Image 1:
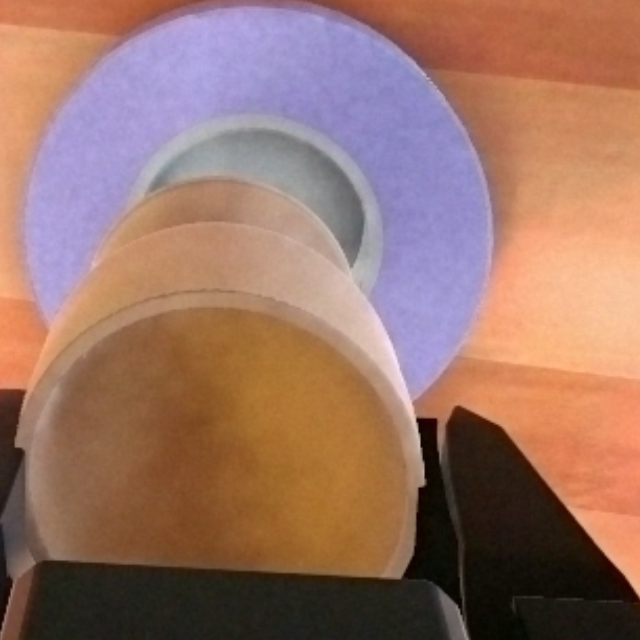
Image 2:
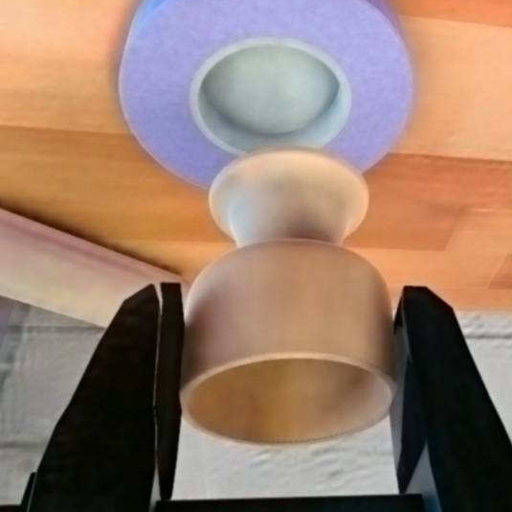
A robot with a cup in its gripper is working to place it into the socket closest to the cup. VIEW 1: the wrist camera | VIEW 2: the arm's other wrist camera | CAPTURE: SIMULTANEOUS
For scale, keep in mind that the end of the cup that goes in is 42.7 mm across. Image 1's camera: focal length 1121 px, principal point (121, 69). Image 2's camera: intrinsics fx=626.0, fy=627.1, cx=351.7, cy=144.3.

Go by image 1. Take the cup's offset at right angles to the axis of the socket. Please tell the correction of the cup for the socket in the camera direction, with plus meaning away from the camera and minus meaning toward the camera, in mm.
+1.9 mm
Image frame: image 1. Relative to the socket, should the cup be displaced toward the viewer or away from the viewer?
Away from the viewer
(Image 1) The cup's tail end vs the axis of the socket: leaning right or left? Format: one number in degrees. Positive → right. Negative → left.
1
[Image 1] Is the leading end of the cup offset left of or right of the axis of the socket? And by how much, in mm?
Left, 4.8 mm
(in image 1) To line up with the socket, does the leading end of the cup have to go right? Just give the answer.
Yes
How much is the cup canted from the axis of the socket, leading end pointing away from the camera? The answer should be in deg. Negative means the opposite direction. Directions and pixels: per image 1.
1
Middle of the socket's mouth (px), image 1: (251, 240)
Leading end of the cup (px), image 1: (219, 304)
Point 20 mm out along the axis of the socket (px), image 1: (250, 278)
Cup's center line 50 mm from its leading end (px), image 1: (215, 463)
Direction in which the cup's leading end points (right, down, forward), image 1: [0.10, -0.16, 0.98]
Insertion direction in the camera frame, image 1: [0.12, -0.19, 0.98]
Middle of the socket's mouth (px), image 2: (271, 104)
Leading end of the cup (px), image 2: (290, 200)
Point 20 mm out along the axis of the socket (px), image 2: (272, 149)
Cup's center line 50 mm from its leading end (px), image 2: (290, 380)
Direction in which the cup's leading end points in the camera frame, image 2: [-0.07, -0.71, 0.70]
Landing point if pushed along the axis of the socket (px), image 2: (286, 109)
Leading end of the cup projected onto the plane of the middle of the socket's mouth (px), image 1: (226, 228)
